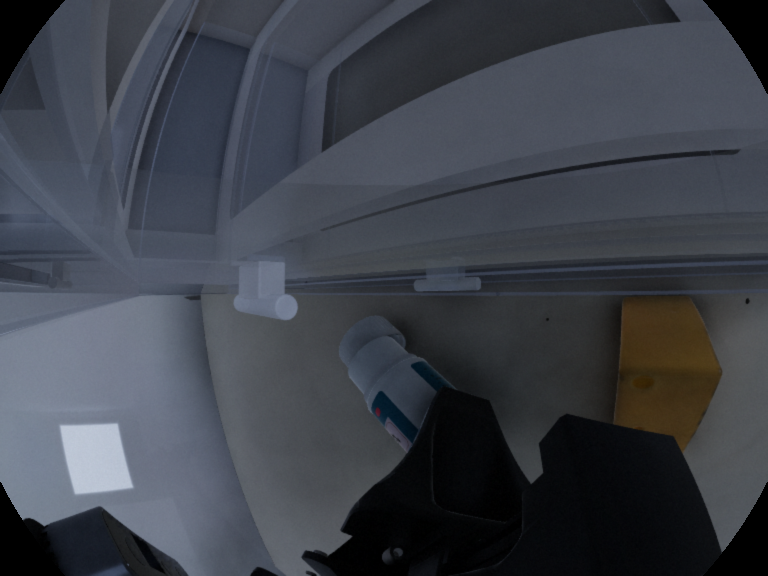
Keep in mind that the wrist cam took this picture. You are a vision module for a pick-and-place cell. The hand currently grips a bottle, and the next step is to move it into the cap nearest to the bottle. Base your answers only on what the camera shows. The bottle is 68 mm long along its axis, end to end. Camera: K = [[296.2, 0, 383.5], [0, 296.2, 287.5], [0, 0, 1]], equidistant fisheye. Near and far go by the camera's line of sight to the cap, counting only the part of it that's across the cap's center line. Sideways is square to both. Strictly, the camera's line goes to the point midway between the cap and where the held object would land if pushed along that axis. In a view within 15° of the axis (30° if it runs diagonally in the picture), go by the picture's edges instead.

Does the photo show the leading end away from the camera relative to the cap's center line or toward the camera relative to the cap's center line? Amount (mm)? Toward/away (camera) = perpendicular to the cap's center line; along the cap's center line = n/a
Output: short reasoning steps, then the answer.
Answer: Leading end at (372, 359), cap at (381, 358)
Gap along the axis ≈ 2.9 mm
Pushed straight in, it lands at (369, 356)
Its miss has a component of 10.1 px toward the camera
Scale that way ≈ 0.92 px/mm
Offset = 10.1 / 0.92 = 11.0 mm
Answer: Toward, 11.0 mm
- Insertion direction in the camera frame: [-0.61, -0.50, 0.62]
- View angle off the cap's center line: 61 deg
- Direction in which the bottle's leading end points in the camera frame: [-0.61, -0.49, 0.62]
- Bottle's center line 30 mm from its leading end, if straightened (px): (410, 398)
